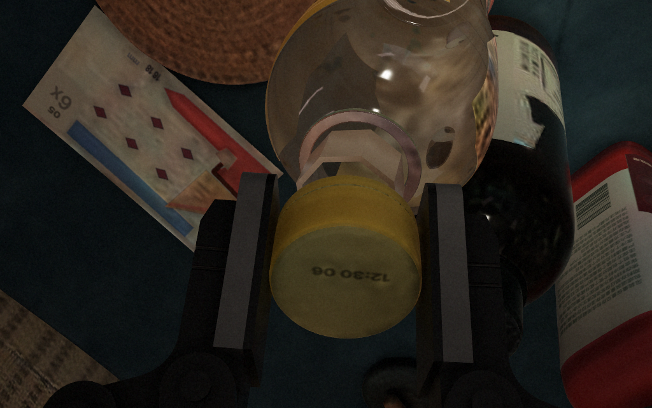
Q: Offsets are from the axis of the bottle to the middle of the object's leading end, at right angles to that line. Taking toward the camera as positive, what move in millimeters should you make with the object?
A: -2.5 mm

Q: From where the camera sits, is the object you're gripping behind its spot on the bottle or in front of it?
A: In front

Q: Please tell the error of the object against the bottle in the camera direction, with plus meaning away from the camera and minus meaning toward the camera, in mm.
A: -2.5 mm

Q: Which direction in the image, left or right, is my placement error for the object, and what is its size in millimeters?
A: Right, 2.4 mm

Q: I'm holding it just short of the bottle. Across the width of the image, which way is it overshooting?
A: To the right.

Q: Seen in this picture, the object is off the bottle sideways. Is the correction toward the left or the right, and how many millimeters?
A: Toward the left, 2.4 mm

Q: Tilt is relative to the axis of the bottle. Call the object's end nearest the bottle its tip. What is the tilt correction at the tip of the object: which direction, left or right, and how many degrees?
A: Right, 10°

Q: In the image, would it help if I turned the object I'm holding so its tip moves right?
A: Yes
